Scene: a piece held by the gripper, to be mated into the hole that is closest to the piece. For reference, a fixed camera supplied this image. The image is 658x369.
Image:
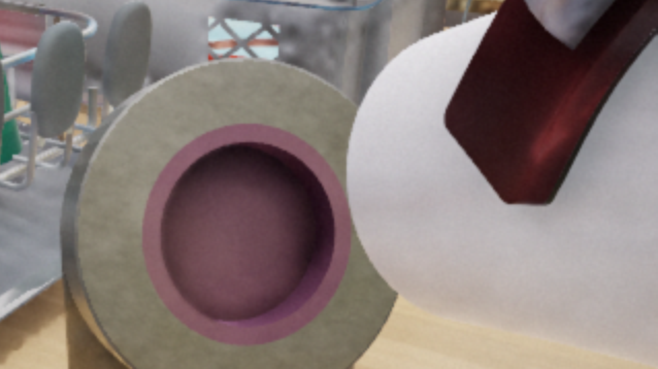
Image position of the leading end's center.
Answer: [472, 175]
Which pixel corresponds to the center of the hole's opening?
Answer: [249, 234]
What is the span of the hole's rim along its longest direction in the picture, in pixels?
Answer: 185
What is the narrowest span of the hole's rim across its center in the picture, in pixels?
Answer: 173
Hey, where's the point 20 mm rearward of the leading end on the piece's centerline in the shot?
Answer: [541, 170]
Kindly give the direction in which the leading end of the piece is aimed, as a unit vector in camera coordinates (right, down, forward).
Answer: [-0.31, 0.02, 0.95]
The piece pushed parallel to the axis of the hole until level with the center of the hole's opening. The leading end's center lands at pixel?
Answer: [257, 185]
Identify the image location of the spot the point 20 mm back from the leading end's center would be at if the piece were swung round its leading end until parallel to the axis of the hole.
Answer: [534, 172]
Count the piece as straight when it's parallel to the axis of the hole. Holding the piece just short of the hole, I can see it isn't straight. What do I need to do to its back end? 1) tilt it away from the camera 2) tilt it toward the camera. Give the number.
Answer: 2
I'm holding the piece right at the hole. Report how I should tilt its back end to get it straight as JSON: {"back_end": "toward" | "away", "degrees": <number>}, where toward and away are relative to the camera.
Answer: {"back_end": "toward", "degrees": 5}
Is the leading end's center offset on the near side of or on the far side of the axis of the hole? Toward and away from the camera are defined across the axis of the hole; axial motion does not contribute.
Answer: far side
